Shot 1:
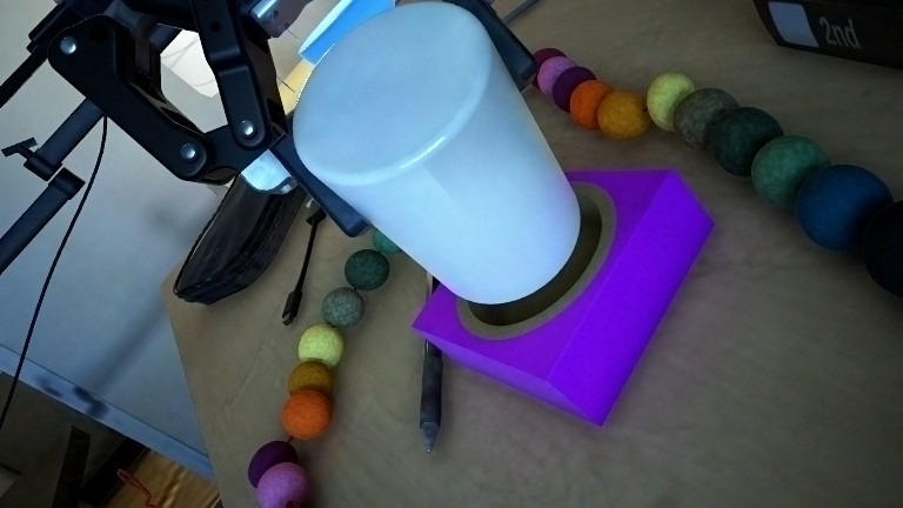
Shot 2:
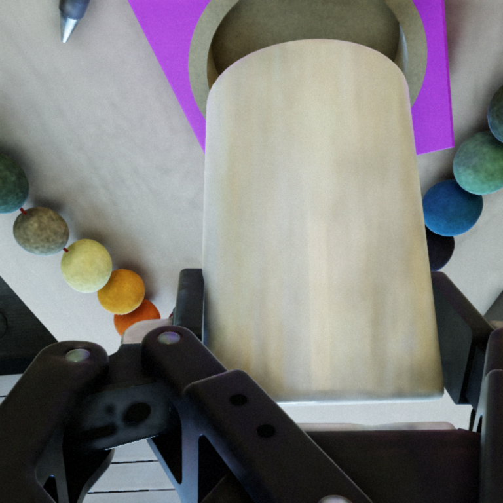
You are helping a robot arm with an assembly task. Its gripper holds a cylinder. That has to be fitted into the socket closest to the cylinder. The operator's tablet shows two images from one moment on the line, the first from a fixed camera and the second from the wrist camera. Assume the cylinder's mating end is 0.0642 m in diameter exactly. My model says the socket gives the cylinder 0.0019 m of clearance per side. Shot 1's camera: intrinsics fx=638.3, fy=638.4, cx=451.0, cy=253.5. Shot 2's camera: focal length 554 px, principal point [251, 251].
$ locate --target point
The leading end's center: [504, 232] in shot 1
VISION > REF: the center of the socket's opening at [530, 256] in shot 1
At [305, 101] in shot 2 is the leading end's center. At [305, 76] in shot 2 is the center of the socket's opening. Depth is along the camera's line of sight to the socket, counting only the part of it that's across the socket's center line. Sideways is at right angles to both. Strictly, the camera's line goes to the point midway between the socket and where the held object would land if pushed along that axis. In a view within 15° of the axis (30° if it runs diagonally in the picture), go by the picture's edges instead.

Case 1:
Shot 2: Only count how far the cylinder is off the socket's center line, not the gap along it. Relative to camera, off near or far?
Near
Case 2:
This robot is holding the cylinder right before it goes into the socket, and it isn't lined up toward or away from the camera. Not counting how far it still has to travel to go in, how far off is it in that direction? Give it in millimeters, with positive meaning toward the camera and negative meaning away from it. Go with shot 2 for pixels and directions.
+0.9 mm
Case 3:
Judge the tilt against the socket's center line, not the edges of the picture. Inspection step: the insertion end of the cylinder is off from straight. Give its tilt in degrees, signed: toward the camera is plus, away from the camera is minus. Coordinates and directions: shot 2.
23°
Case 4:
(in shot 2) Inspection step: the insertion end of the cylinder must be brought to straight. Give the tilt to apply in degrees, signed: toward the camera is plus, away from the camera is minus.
-23°
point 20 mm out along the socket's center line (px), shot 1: [500, 226]
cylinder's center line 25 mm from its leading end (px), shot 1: [479, 201]
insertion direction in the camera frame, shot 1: [0.65, 0.59, 0.47]
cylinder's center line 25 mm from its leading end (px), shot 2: [309, 172]
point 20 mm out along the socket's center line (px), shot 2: [308, 110]
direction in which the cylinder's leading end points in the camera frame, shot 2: [-0.02, -0.95, 0.30]
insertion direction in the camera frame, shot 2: [0.03, -0.76, 0.65]
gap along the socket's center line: 16.2 mm
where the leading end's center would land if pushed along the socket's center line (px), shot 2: [304, 73]
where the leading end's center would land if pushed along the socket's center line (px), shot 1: [528, 256]
